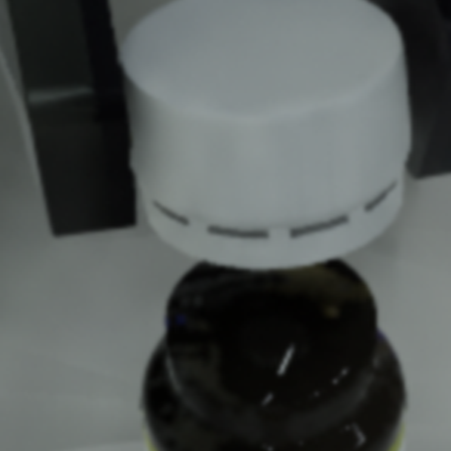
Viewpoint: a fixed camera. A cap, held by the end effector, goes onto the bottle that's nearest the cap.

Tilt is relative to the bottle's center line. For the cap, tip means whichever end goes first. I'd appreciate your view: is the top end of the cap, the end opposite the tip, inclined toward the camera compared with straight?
No
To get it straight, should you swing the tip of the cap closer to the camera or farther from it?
farther
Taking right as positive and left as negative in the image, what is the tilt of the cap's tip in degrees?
3°
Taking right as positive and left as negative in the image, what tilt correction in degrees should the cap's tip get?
-3°
